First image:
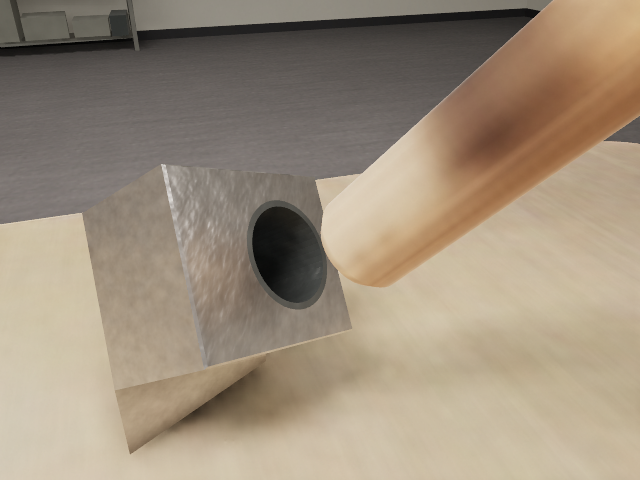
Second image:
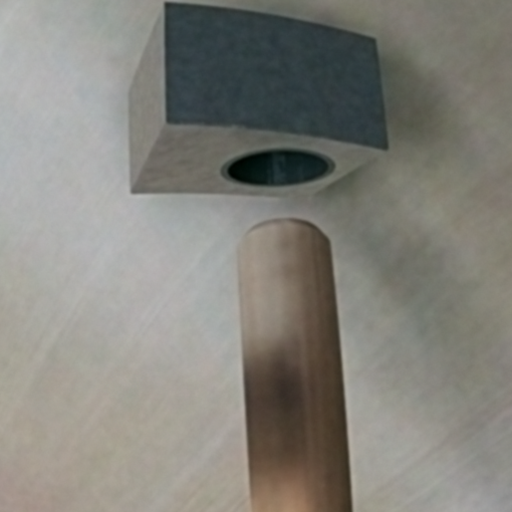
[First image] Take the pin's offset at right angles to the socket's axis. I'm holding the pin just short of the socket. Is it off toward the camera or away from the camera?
It's off away from the camera.
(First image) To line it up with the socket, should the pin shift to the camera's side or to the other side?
the camera's side
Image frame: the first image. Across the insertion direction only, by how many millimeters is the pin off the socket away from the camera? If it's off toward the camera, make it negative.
+1 mm
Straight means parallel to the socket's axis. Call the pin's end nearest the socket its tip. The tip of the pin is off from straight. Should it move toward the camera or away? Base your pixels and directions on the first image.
toward
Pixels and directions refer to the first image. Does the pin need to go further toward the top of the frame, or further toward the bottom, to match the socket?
Further toward the top
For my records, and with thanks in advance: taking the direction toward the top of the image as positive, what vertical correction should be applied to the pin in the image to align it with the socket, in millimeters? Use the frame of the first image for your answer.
+5 mm
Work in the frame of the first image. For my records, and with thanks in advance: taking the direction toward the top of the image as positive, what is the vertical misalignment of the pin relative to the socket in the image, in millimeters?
-5 mm
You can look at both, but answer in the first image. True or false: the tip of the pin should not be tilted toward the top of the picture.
False
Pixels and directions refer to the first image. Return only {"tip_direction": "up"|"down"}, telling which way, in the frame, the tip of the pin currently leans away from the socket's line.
{"tip_direction": "down"}
